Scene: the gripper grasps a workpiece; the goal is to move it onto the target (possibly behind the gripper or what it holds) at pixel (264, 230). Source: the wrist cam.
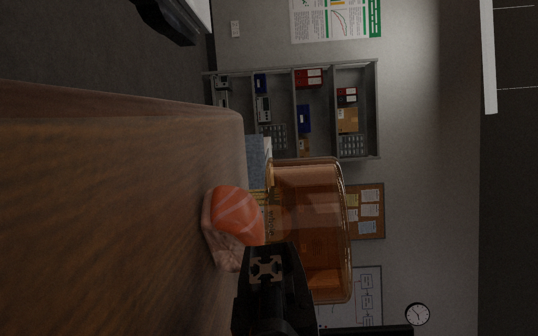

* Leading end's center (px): (275, 230)
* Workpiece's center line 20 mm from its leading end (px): (310, 228)
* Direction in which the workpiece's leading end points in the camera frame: [-0.99, 0.08, 0.12]
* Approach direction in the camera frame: [-1.00, 0.07, 0.04]
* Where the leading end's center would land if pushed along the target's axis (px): (263, 231)
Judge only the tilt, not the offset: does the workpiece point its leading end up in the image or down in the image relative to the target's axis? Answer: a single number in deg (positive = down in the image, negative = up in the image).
0
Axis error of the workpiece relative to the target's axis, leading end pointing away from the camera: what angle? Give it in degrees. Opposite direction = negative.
5
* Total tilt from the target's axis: 5 deg
